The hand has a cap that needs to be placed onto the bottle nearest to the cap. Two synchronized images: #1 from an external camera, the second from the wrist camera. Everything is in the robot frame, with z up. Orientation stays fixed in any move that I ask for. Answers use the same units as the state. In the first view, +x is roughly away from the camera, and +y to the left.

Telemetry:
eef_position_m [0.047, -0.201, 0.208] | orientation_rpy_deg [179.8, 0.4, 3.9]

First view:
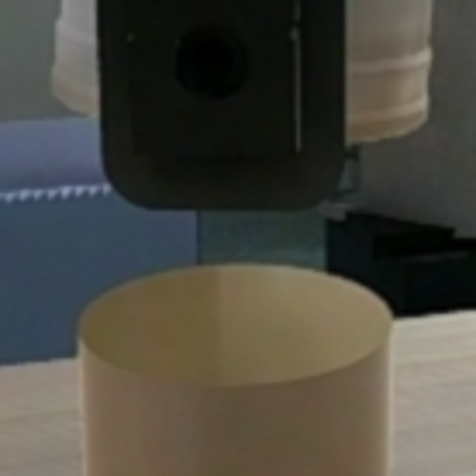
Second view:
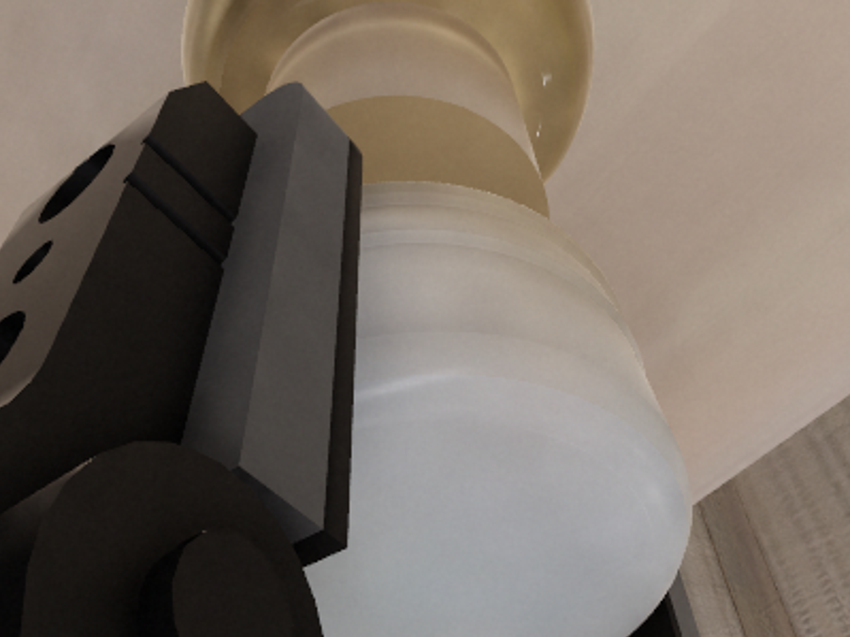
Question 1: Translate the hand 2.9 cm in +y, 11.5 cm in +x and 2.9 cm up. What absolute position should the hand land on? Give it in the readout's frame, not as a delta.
[0.162, -0.172, 0.237]
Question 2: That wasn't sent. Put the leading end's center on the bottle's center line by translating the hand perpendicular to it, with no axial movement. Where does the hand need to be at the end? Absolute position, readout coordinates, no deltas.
[0.045, -0.201, 0.208]
